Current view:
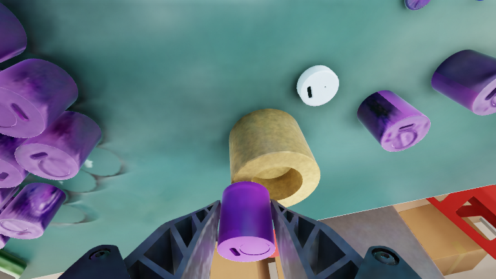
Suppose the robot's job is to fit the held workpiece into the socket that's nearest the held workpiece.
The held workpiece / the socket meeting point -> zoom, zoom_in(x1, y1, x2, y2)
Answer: zoom_in(110, 59, 330, 279)
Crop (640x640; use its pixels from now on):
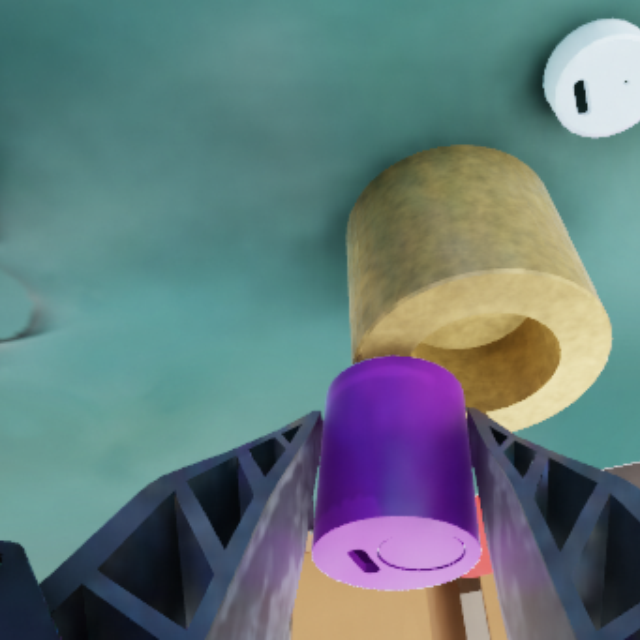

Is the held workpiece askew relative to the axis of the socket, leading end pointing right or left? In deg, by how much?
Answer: Right, 5 degrees

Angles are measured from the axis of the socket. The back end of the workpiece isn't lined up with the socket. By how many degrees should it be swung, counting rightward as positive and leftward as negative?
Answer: +5°

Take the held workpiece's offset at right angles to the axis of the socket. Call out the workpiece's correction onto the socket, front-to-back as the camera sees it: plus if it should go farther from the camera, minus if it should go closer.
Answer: -2 mm

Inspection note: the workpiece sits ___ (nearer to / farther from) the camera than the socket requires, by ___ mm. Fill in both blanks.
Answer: Farther from, 2 mm

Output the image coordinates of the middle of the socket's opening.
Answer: (483, 367)

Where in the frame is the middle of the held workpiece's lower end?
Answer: (395, 399)

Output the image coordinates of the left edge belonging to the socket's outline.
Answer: (405, 380)

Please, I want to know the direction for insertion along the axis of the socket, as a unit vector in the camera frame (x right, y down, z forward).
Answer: [-0.10, -0.63, 0.77]

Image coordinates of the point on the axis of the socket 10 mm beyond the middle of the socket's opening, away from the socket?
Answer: (494, 409)

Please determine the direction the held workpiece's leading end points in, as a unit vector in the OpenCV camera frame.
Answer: [-0.02, -0.64, 0.77]

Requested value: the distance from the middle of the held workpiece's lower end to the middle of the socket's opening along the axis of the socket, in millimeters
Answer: 3 mm

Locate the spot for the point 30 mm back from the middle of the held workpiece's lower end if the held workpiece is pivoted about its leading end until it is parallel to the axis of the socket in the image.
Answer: (411, 555)

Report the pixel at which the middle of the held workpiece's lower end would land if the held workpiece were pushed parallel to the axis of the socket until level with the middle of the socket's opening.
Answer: (393, 387)
